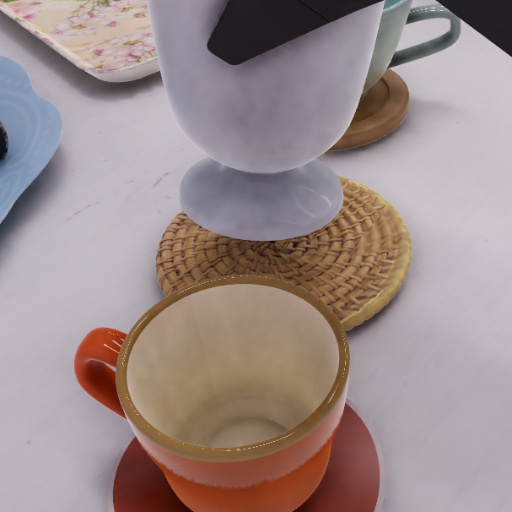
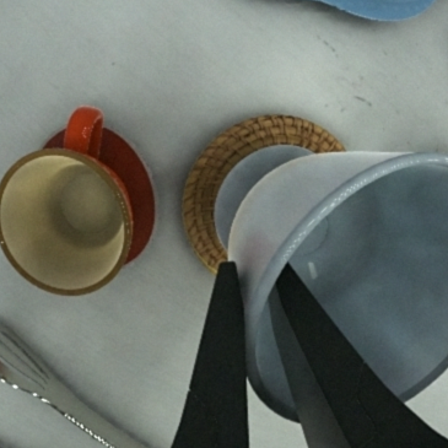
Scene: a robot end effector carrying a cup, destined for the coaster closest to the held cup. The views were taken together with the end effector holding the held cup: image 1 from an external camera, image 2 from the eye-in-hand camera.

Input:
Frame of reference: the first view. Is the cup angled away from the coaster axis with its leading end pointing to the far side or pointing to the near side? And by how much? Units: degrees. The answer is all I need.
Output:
Near side, 4°

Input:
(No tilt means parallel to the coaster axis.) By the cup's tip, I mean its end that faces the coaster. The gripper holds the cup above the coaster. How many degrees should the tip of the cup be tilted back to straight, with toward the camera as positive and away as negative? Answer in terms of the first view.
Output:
-4°

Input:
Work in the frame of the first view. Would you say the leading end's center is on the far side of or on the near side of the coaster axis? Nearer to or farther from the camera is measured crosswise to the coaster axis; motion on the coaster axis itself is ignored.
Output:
Near side

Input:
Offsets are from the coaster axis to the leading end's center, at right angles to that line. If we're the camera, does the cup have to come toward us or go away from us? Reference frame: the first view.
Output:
away from us

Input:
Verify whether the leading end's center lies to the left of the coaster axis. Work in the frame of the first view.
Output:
Yes

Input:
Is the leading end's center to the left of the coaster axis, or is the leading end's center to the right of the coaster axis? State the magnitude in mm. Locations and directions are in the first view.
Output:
Left, 6.8 mm
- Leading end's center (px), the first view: [261, 193]
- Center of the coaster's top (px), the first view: [282, 241]
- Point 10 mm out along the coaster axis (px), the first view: [281, 223]
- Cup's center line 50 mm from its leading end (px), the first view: [263, 76]
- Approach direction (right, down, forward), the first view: [0.07, 0.79, 0.60]
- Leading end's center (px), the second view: [281, 211]
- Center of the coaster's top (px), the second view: [279, 209]
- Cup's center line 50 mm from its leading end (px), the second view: [328, 251]
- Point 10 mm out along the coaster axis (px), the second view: [283, 213]
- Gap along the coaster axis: 31.4 mm
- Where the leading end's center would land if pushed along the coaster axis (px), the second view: [267, 200]
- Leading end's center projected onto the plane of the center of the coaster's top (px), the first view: [267, 252]

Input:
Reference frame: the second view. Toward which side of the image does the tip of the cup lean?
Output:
Left

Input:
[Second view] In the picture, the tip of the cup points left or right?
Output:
left
